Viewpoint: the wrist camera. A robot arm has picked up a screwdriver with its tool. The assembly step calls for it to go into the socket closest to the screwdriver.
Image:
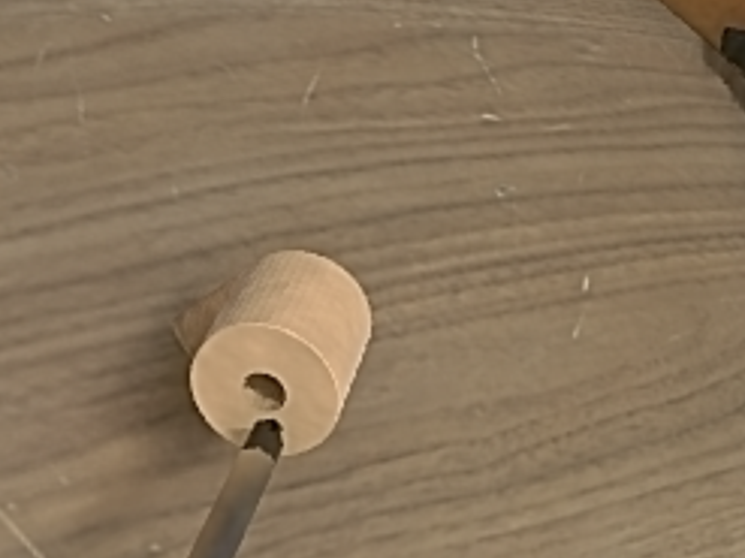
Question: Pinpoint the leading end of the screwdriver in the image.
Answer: [274, 423]

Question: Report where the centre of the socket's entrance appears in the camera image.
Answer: [263, 392]

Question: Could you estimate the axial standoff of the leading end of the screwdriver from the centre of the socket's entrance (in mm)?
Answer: 0.9 mm

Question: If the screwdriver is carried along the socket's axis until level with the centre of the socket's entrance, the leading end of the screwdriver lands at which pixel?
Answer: [275, 420]

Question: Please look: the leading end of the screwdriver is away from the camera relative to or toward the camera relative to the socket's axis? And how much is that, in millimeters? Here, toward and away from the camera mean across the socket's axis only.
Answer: Away, 4.6 mm

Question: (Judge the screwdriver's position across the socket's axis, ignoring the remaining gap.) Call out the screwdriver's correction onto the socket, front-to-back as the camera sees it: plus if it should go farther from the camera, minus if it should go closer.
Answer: -4.6 mm
